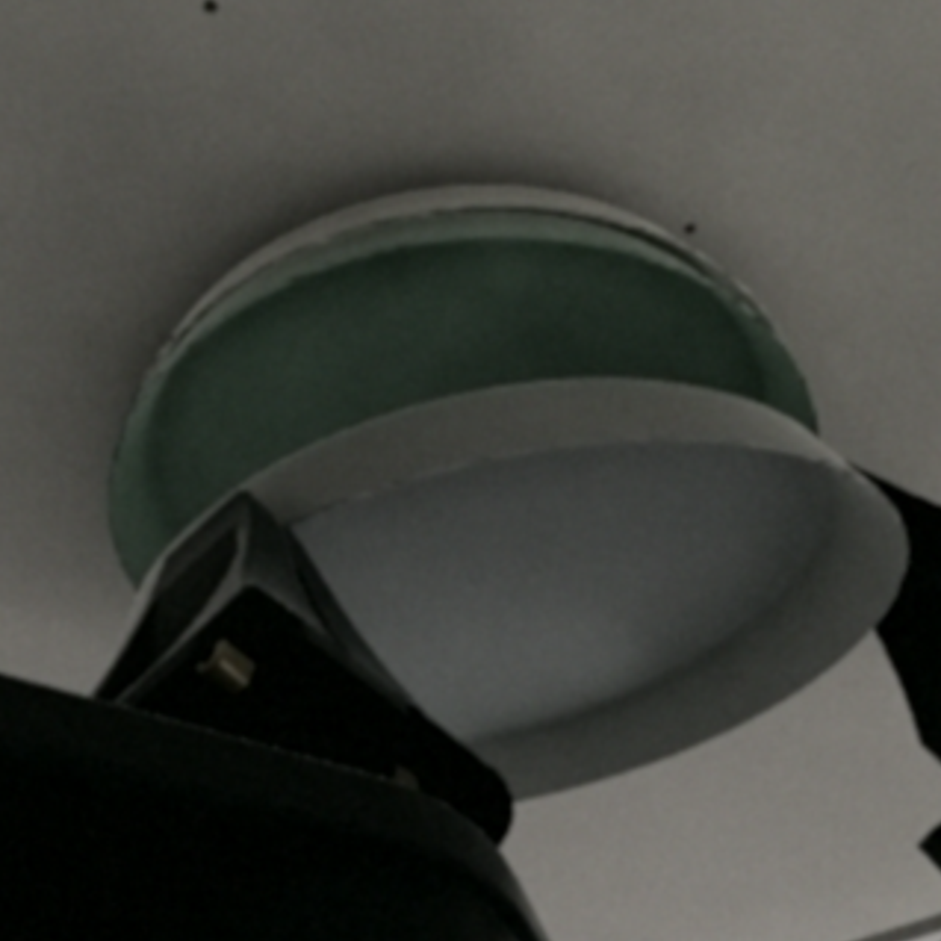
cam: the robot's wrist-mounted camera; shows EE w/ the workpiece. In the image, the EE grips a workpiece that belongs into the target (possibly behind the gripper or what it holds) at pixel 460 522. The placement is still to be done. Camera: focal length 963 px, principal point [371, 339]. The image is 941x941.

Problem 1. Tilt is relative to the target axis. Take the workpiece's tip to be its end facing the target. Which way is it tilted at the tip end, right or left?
left
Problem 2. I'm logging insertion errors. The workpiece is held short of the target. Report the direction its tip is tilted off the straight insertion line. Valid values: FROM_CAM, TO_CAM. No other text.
TO_CAM
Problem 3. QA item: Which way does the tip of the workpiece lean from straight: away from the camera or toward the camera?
The tip leans 8° toward the camera.
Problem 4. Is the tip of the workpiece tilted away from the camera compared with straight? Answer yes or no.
no
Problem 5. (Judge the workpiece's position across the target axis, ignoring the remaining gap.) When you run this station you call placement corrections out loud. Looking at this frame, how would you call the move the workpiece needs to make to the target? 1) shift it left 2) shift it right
1
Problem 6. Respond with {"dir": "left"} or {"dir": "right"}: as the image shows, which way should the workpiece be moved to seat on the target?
{"dir": "left"}
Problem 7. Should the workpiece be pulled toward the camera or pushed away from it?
pulled
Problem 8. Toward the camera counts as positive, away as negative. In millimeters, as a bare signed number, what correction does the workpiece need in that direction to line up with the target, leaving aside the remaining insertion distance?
3.0
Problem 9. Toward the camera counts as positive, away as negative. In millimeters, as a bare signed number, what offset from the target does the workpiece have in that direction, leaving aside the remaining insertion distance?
-3.0
